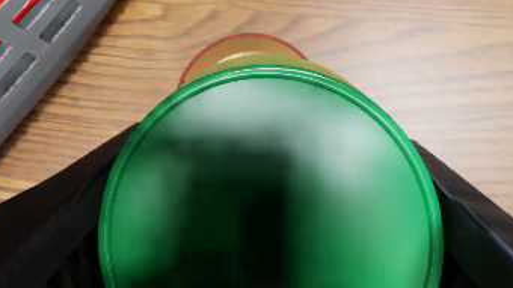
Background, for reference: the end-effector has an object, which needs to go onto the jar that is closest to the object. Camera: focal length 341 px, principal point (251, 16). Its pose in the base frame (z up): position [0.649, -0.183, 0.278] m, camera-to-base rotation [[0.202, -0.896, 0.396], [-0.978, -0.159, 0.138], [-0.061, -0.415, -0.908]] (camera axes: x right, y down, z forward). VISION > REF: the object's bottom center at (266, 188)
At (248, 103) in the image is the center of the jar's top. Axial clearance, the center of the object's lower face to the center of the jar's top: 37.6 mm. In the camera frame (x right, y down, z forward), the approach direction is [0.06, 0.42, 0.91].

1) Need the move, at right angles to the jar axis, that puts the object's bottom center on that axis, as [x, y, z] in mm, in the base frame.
[25.6, 12.7, 0.0]
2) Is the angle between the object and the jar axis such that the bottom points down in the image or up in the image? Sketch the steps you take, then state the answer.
Bottom at (266, 188)
20 mm back along its center line: (267, 237)
If it were straight, that would be at (264, 192)
The difference has a component of 46.1 px down in the image
At about 5.92 px/mm, that's 46.1 / 5.92 = 7.8 mm
Its tail end leans asin(7.8 / 20) = 23° that way, so its bottom points up in the image
Answer: Up
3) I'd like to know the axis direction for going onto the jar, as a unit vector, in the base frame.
[0.00, 0.00, -1.00]
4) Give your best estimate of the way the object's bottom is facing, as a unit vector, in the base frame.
[0.38, 0.10, -0.92]
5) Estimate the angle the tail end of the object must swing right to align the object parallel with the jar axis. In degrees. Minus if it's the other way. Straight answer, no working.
-1
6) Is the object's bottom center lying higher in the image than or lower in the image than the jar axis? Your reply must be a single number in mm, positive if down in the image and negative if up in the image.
27.6
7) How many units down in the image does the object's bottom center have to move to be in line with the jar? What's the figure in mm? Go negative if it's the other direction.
-27.6
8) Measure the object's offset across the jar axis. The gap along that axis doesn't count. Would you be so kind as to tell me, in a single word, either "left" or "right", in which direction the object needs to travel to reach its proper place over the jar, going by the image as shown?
left
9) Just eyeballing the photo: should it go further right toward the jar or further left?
It should go further left.
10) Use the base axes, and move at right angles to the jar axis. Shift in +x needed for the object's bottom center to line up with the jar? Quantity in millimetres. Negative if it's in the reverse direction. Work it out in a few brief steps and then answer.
Move right ≈ -7.3 mm, along [0.20, -0.98, 0.00]
Move down in the image ≈ -27.6 mm, along [-0.98, -0.20, 0.00]
x: -7.3 × 0.2 + -27.6 × -0.98 = 25.6 mm
Answer: 25.6
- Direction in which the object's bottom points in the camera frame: [0.04, 0.03, 1.00]
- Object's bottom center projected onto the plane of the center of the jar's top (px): (269, 183)
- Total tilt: 23 deg
